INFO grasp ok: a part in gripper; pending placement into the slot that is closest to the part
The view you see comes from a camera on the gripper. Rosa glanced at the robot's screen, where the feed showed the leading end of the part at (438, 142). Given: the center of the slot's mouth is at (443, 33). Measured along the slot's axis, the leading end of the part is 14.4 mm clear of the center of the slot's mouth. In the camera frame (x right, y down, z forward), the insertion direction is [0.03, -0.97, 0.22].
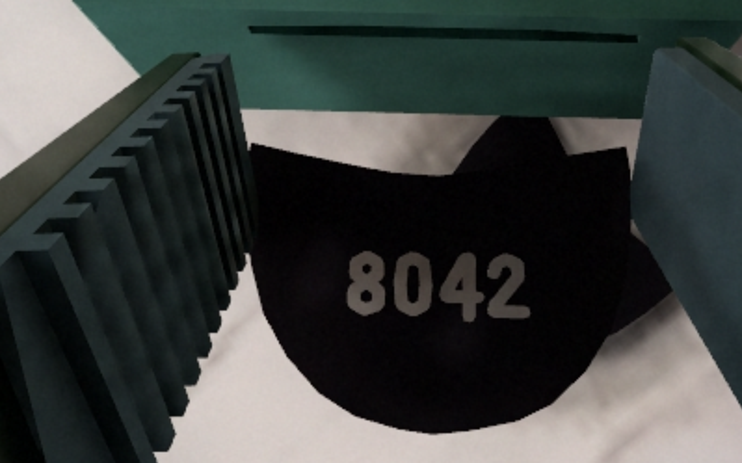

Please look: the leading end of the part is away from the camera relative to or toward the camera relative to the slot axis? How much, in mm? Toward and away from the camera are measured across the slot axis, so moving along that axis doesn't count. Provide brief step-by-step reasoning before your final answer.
Leading end at (438, 142), slot at (443, 33)
Gap along the axis ≈ 14.4 mm
Pushed straight in, it lands at (440, 50)
Its miss has a component of 17.2 px away from the camera
Scale that way ≈ 3.95 px/mm
Offset = 17.2 / 3.95 = 4.4 mm
So: Away, 4.4 mm
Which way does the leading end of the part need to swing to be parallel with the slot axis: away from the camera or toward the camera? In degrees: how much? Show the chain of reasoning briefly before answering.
If it were straight, the part would be seen about 67° from end-on
It's seen about 76° from end-on
Its back end leans 76 - 67 = 9° away from the camera, so its leading end points toward the camera
So: Away, 9 deg
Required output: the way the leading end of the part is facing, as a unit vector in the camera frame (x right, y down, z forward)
[0.03, -1.00, 0.07]
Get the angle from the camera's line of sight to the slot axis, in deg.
57 deg
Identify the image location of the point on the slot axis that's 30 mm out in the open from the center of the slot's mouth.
(437, 243)
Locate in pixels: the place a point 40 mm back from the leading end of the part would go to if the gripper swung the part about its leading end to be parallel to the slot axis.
(429, 439)
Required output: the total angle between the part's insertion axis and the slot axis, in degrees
9 deg
